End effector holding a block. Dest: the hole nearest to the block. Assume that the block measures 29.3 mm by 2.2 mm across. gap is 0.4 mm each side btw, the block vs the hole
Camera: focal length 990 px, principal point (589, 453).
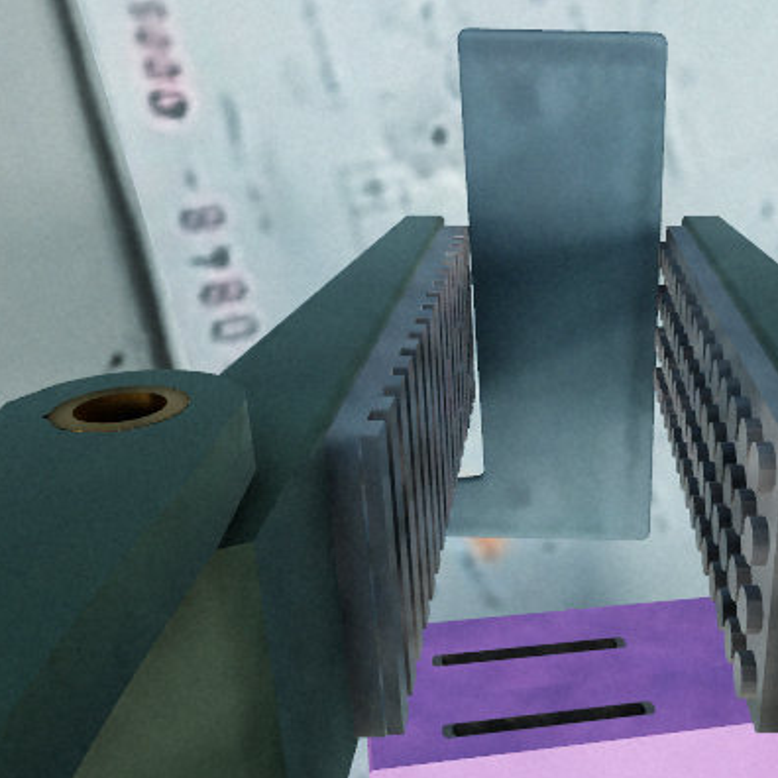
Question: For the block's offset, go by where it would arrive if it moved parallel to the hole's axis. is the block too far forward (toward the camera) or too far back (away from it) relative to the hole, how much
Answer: too far forward, 1.6 mm

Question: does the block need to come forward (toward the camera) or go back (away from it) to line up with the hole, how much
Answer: back, 1.6 mm

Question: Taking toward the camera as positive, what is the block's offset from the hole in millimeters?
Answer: 1.6 mm

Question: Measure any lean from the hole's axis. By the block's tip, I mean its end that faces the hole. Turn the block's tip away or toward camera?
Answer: toward

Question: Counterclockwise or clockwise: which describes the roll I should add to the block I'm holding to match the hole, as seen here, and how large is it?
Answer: Counterclockwise, 12°.

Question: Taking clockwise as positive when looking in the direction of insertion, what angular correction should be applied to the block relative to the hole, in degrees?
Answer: -12°

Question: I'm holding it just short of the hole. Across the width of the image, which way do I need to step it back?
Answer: To the right.

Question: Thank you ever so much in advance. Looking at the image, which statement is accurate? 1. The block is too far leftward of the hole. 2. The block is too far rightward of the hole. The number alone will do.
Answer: 1

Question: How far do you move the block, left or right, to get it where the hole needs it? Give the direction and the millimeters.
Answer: 1.6 mm right
